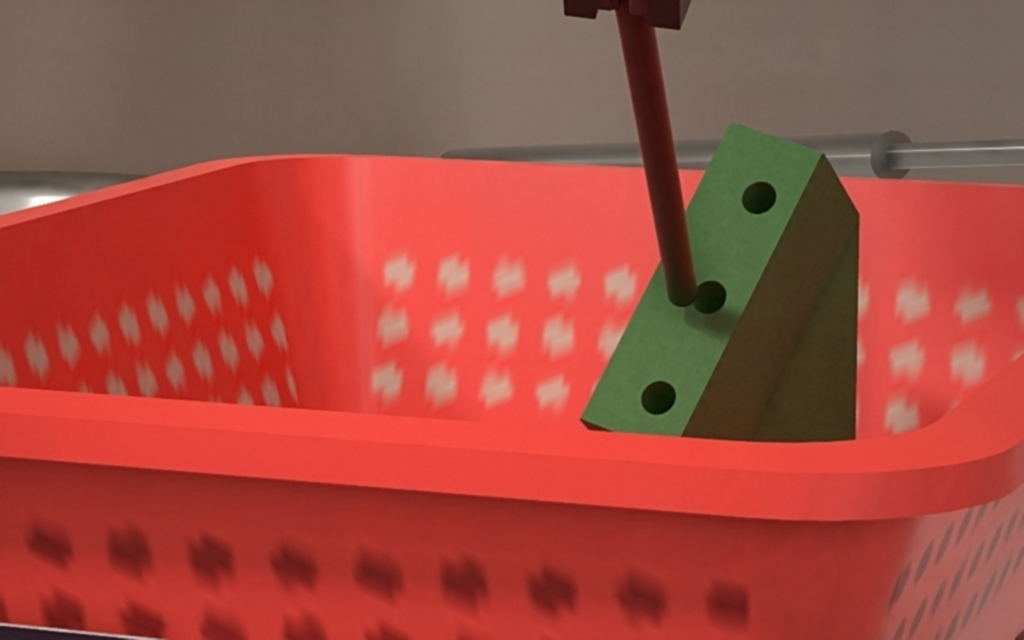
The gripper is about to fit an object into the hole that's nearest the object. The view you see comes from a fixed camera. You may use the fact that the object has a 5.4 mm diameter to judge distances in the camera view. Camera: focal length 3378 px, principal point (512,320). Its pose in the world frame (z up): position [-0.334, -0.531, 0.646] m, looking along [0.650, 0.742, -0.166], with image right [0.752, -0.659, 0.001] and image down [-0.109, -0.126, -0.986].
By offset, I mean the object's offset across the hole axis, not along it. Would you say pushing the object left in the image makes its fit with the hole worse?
Yes
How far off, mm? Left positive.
3.1 mm
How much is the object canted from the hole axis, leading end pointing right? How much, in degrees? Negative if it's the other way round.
-11.9
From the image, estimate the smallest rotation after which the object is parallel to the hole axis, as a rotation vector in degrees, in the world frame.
[-4, -6, -10]
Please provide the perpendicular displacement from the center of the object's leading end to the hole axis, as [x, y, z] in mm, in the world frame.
[2.2, -2.0, 1.7]
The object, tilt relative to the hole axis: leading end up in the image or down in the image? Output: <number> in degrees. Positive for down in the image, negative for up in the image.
1.2
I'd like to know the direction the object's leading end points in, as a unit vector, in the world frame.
[0.63, 0.54, -0.55]
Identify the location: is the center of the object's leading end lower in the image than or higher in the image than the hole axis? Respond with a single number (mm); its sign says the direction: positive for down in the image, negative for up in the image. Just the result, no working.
1.3
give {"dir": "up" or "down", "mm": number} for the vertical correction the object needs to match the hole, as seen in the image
{"dir": "up", "mm": 1.3}
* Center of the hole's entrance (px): (709,297)
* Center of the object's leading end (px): (682,293)
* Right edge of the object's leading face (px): (698,293)
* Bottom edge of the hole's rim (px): (709,313)
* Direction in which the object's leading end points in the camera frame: [0.12, 0.41, 0.90]
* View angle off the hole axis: 27.7°
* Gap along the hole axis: 5.9 mm
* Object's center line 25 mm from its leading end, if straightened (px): (641,237)
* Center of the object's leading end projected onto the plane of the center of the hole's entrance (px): (692,306)
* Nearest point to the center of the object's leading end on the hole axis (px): (700,284)
